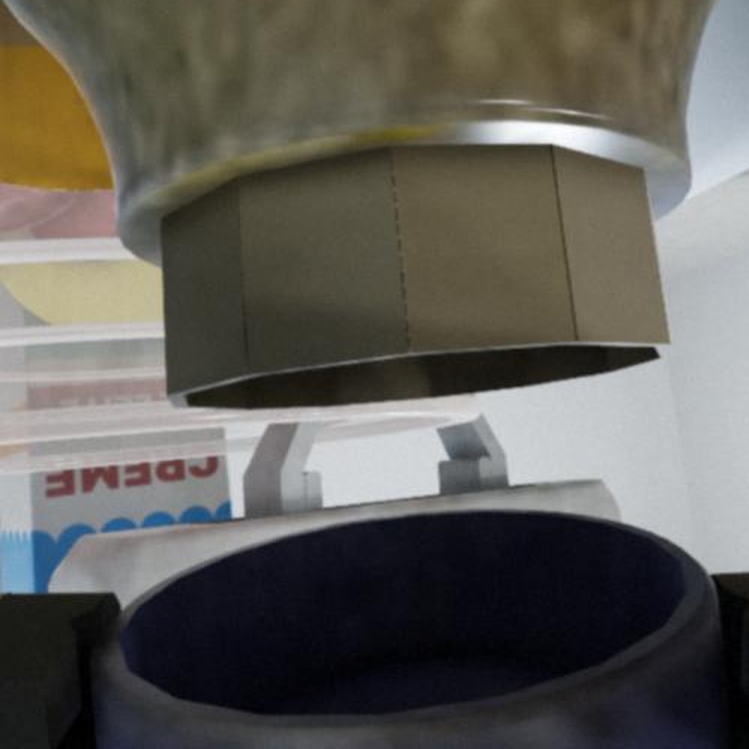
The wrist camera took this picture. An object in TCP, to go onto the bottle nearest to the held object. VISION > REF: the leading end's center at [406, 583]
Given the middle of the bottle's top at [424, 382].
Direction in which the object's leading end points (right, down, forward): [-0.10, -1.00, 0.03]
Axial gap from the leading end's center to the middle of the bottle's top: 19.1 mm
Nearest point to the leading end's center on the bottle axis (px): [443, 579]
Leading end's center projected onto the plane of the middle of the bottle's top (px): [388, 385]
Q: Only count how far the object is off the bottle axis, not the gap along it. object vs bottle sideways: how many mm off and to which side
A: 3.6 mm, left
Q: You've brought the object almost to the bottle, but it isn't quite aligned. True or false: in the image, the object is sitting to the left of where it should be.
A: True
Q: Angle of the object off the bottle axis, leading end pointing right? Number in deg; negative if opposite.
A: 0
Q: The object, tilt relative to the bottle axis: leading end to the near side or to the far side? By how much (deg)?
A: Near side, 11°
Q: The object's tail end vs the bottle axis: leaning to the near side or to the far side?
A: Far side
